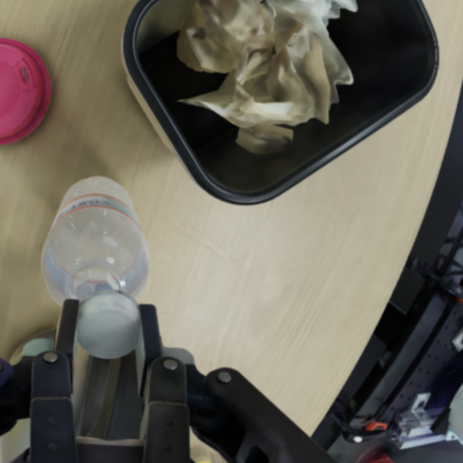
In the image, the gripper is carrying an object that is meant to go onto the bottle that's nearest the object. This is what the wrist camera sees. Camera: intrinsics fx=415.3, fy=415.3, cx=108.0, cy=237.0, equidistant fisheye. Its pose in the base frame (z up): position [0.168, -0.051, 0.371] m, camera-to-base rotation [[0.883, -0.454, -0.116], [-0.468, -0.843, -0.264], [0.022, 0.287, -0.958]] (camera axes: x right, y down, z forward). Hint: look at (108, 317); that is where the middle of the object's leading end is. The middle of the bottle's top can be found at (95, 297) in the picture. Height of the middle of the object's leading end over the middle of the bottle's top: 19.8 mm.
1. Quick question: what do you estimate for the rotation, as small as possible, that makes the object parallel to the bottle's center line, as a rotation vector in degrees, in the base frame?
[-6, 4, 0]
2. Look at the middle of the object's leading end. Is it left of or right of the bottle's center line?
Right
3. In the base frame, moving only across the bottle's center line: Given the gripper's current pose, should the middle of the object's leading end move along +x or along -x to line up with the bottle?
-x
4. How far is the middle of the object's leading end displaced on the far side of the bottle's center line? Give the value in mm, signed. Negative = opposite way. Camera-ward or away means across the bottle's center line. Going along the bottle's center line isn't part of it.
+0.3
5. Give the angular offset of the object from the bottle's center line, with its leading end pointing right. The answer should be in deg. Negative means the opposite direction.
+1
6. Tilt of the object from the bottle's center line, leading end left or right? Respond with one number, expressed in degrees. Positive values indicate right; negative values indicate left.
+1
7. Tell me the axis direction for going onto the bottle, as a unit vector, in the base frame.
[0.00, 0.00, -1.00]
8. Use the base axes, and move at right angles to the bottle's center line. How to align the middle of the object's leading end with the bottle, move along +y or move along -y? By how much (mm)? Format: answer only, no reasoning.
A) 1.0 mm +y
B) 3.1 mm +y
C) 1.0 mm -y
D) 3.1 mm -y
B
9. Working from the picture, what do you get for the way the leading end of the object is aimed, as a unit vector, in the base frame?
[0.07, 0.10, -0.99]
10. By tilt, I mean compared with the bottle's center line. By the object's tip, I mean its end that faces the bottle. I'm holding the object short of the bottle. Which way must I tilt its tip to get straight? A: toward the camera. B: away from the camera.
B
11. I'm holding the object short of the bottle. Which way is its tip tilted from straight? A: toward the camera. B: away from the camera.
A
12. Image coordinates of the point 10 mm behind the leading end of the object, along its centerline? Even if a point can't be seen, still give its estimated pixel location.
(108, 331)
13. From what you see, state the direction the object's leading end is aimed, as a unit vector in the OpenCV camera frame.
[0.00, -0.40, 0.92]
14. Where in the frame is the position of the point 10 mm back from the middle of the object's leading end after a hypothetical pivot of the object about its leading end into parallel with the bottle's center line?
(109, 328)
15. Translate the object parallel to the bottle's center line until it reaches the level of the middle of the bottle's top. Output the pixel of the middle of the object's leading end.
(107, 298)
